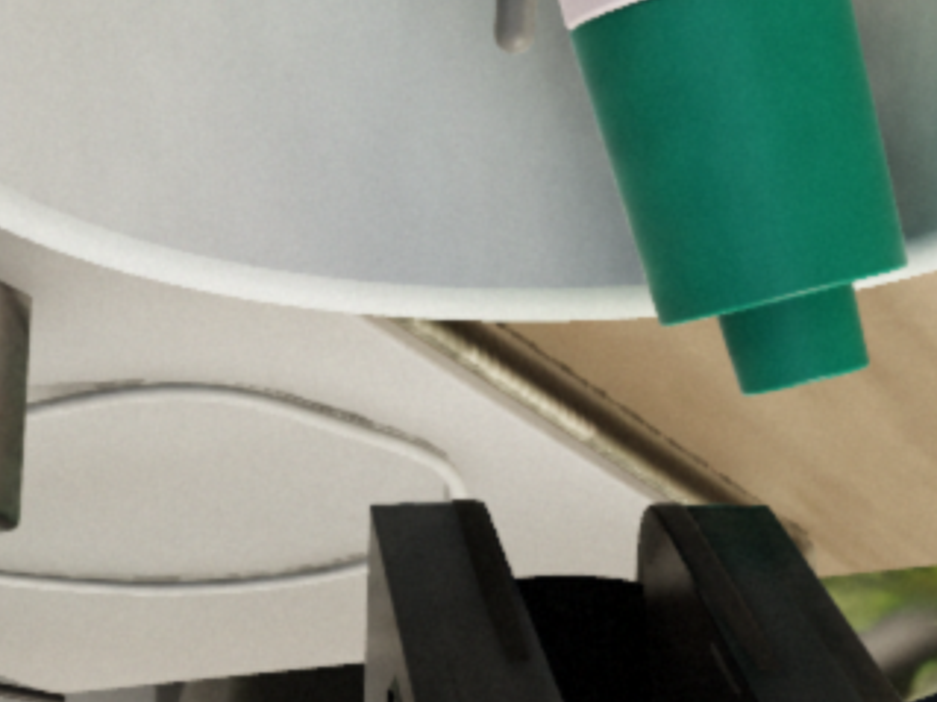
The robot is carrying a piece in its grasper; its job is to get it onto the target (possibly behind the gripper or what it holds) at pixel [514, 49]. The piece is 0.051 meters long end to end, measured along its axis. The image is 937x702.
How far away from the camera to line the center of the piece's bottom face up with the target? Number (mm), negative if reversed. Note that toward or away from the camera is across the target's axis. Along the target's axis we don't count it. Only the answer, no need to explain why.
-4.3
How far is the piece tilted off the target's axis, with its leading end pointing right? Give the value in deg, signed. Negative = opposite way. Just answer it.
-2.3
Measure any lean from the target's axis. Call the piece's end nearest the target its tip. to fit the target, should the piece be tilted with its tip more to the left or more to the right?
right
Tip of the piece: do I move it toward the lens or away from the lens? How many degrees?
Away from the lens, 2.4°
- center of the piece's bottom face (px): (552,597)
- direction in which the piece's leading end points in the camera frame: [0.01, -0.95, 0.31]
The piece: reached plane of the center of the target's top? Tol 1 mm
no
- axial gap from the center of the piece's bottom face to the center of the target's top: 35.0 mm
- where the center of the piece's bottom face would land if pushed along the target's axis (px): (543,77)
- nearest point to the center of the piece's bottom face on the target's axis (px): (521,578)
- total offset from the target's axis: 4.6 mm
